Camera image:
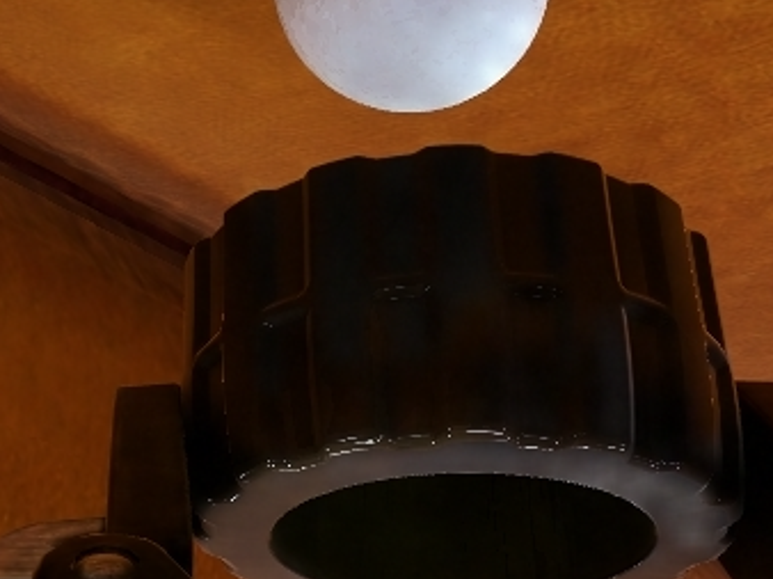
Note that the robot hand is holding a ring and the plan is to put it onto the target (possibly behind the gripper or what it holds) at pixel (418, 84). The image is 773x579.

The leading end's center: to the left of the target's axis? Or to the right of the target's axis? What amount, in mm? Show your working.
Leading end at (438, 282), target at (418, 84)
Gap along the axis ≈ 27.7 mm
Pushed straight on, it lands at (422, 95)
Its miss has a component of 3.2 px to the right
Scale that way ≈ 7.77 px/mm
Offset = 3.2 / 7.77 = 0.4 mm
=> Right, 0.4 mm
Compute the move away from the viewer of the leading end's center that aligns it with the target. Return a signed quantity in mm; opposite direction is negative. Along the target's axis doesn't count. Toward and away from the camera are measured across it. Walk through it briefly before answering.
Leading end at (438, 282), target at (418, 84)
Gap along the axis ≈ 27.7 mm
Pushed straight on, it lands at (422, 95)
Its miss has a component of 11.6 px away from the viewer
Scale that way ≈ 4.45 px/mm
Offset = 11.6 / 4.45 = 2.6 mm
=> -2.6
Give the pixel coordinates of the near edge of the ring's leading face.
(426, 138)
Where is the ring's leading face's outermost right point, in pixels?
(708, 268)
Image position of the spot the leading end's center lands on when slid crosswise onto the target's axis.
(434, 272)
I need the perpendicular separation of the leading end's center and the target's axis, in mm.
2.6 mm
